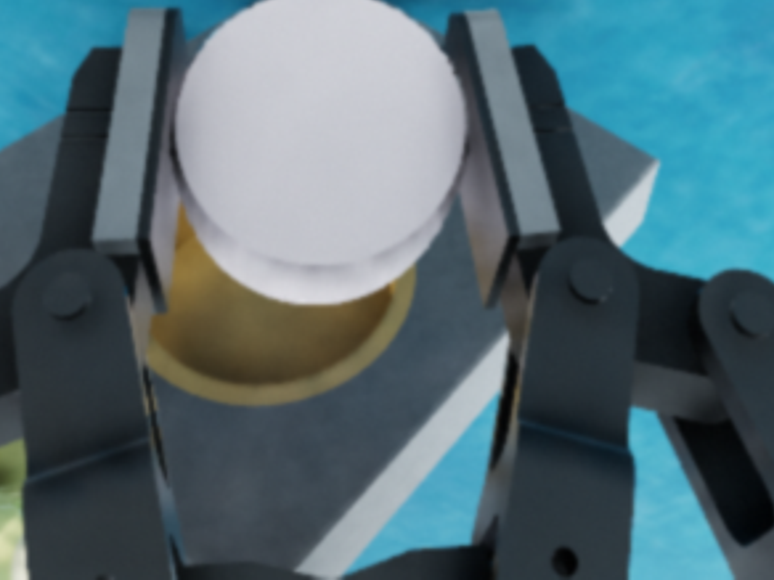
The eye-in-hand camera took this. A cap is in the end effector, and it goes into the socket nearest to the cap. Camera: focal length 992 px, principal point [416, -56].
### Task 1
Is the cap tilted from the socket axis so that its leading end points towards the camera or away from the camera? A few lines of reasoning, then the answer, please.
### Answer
If it were straight, the cap would be seen about 43° from end-on
It's seen about 18° from end-on
Its rear end leans 43 - 18 = 25° towards the camera, so its leading end points away from the camera
Answer: Away

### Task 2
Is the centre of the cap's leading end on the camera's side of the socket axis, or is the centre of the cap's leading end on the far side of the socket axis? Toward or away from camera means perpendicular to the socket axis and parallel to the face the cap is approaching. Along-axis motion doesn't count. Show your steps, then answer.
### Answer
Leading end at [318, 165], socket at [268, 265]
Gap along the axis ≈ 38.9 mm
Pushed straight in, it lands at [316, 318]
Its miss has a component of 55.3 px towards the camera
Scale that way ≈ 4.73 px/mm
Offset = 55.3 / 4.73 = 11.7 mm
Answer: Camera's side
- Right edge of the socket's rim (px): [396, 259]
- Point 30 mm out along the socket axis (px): [265, 152]
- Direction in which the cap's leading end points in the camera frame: [-0.11, 0.51, 0.86]
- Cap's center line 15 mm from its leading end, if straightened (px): [319, 94]
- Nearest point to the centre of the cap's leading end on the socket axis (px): [264, 113]
